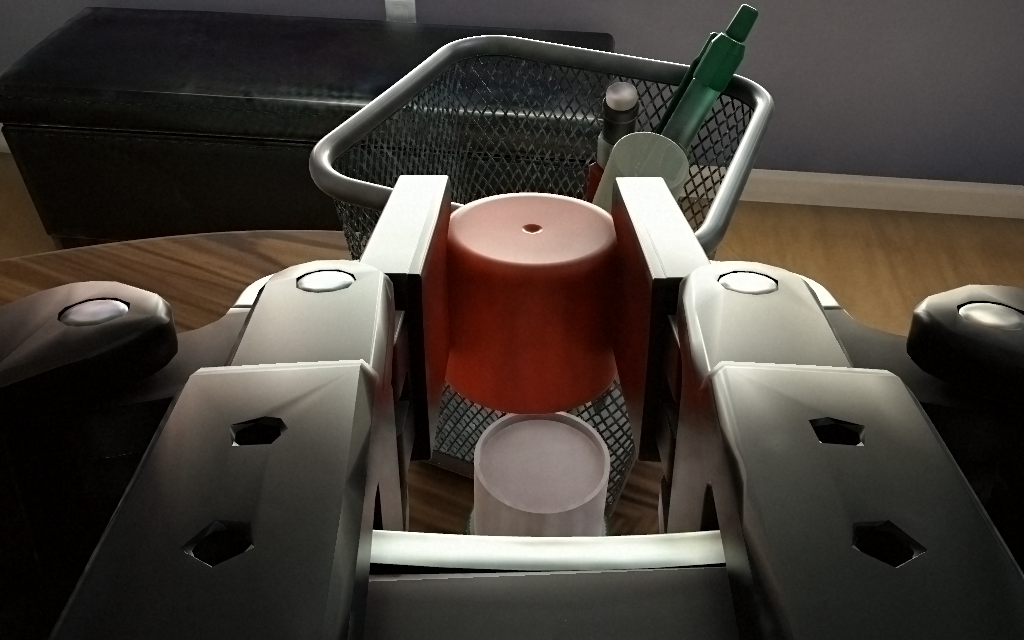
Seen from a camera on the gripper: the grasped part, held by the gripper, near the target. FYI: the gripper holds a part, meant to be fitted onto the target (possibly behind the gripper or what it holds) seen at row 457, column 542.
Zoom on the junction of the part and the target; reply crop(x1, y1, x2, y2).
crop(290, 70, 860, 640)
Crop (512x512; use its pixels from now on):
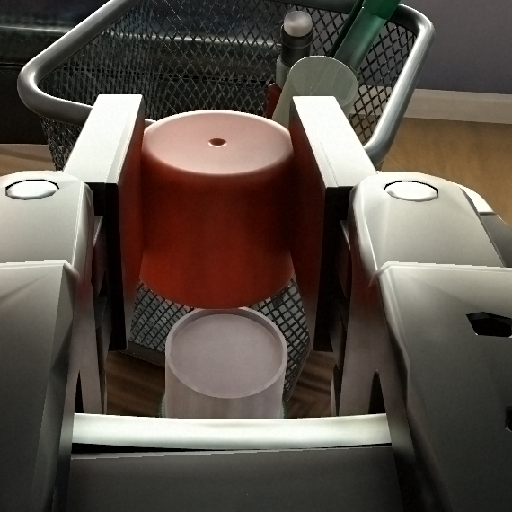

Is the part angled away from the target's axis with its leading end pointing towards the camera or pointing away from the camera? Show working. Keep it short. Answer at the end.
Leading end at [214, 260]
20 mm back along its center line: [217, 151]
If it were straight, that would be at [218, 160]
The difference has a component of 10.7 px away from the camera
At about 3.86 px/mm, that's 10.7 / 3.86 = 2.8 mm
Its upper end leans asin(2.8 / 20) = 8° that way, so its leading end points towards the camera
=> towards

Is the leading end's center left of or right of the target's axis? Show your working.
Leading end at [214, 260], target at [226, 348]
Gap along the axis ≈ 25.8 mm
Pushed straight on, it lands at [209, 362]
Its miss has a component of 15.7 px left
Scale that way ≈ 5.33 px/mm
Offset = 15.7 / 5.33 = 2.9 mm
=> left

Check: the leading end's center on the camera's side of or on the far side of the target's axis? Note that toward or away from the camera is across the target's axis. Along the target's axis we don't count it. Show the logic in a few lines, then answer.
Leading end at [214, 260], target at [226, 348]
Gap along the axis ≈ 25.8 mm
Pushed straight on, it lands at [209, 362]
Its miss has a component of 15.5 px towards the camera
Scale that way ≈ 4.12 px/mm
Offset = 15.5 / 4.12 = 3.8 mm
=> camera's side
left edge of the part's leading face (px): [134, 257]
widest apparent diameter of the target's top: 123 px
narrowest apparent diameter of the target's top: 94 px
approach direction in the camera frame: [-0.02, 0.77, 0.64]
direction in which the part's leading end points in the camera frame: [-0.01, 0.85, 0.53]
